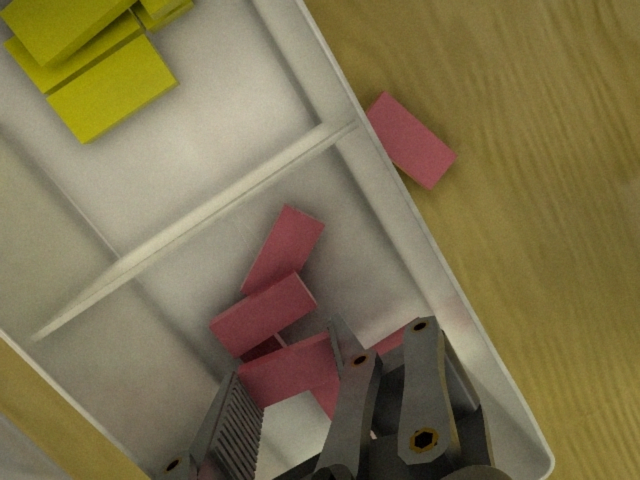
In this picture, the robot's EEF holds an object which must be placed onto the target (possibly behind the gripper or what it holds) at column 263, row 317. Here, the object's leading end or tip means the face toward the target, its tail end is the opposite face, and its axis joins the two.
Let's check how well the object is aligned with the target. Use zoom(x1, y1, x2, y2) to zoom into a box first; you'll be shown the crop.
zoom(150, 230, 400, 480)
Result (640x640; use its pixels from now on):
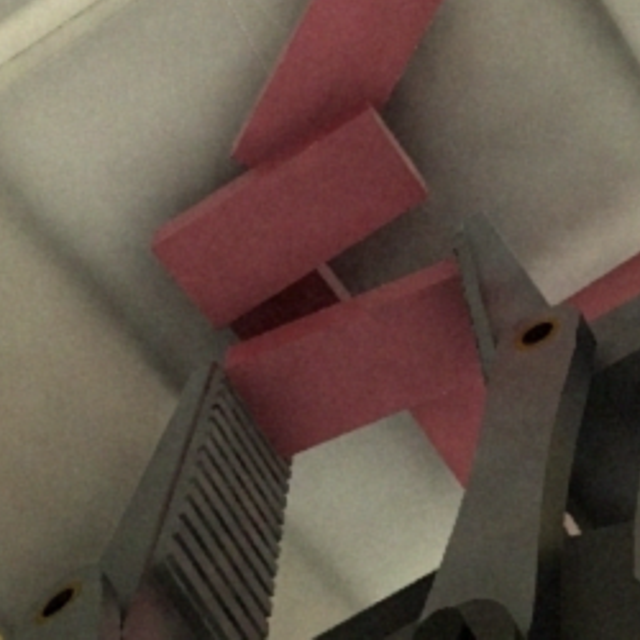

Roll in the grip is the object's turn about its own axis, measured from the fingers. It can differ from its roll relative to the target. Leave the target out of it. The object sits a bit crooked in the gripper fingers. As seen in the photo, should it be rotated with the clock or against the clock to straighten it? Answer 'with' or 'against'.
against

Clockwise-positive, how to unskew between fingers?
-8°

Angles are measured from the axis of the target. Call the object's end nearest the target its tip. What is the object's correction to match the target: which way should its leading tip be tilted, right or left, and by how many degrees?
Left, 2 degrees

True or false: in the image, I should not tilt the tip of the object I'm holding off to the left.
False

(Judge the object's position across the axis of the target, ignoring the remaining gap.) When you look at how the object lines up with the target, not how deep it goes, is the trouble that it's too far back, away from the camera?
Yes

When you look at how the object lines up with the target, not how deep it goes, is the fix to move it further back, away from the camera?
No

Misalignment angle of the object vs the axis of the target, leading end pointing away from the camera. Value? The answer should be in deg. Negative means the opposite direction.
+4

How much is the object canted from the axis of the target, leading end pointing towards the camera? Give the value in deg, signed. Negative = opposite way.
-4

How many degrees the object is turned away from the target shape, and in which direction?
11° clockwise

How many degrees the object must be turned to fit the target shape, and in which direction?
11° counterclockwise

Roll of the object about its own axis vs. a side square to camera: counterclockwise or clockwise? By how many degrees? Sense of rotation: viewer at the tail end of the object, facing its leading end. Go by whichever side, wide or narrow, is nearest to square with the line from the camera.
counterclockwise, 19°

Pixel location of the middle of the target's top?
(291,222)

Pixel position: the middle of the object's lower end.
(368,346)

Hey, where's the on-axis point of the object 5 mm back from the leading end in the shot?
(368,361)

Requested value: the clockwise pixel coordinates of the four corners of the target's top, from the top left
(147,249), (368,107), (431,197), (216,333)

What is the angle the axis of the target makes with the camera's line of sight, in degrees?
26°

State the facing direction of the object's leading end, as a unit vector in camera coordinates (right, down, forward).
[-0.09, -0.19, 0.98]
